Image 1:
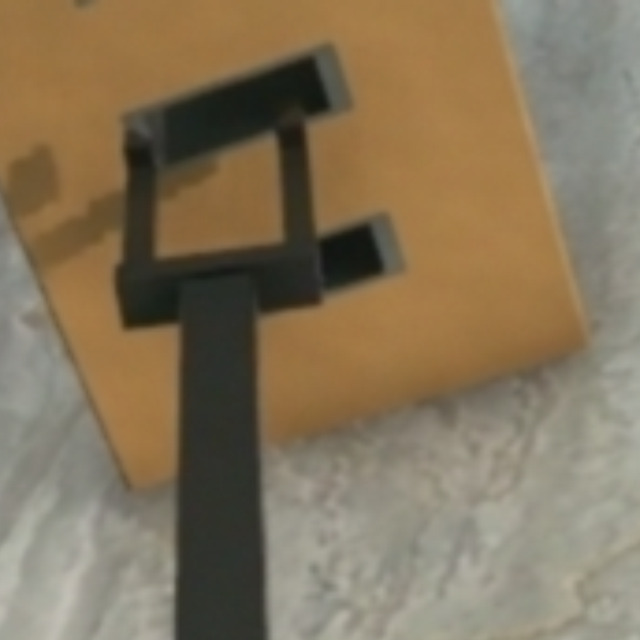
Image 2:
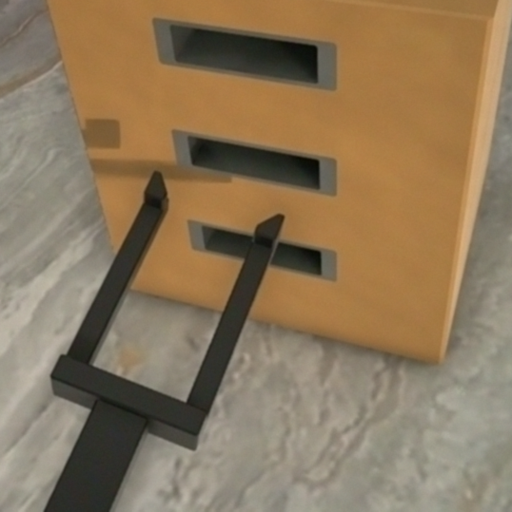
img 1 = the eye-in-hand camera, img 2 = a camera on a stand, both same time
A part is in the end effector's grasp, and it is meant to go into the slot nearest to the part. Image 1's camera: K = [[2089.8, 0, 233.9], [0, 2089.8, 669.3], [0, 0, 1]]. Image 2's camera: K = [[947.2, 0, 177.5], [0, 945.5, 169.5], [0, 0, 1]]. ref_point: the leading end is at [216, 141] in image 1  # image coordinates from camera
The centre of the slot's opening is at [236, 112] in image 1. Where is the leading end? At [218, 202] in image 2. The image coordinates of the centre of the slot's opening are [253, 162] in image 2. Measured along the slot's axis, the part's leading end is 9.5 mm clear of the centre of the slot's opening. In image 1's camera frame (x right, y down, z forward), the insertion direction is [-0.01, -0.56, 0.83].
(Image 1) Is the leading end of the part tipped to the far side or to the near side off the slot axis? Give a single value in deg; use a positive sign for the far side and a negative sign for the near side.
-5
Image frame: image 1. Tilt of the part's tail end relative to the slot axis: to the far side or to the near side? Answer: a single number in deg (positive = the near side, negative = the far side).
-5
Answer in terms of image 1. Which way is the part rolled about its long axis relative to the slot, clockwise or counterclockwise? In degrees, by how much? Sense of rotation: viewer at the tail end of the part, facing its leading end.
clockwise, 12°
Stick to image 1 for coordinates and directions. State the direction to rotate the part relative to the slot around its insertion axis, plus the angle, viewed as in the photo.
counterclockwise, 12°
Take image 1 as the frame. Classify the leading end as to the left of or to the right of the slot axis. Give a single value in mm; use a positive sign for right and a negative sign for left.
-2.3
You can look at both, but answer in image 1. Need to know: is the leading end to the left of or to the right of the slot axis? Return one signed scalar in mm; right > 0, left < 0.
-2.3
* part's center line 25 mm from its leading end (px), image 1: [218, 249]
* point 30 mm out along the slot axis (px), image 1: [239, 214]
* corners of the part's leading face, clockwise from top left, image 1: [123, 128], [303, 104], [309, 154], [132, 177]
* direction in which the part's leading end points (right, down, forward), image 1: [-0.01, -0.63, 0.78]
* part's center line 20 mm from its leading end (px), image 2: [165, 319]
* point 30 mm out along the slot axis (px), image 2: [181, 324]
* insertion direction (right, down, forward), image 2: [0.36, -0.70, 0.61]
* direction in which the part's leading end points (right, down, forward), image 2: [0.37, -0.75, 0.55]
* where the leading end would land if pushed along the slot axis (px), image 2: [239, 156]
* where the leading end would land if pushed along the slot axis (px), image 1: [216, 111]
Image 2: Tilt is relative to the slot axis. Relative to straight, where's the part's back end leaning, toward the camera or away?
It's leaning away from the camera.
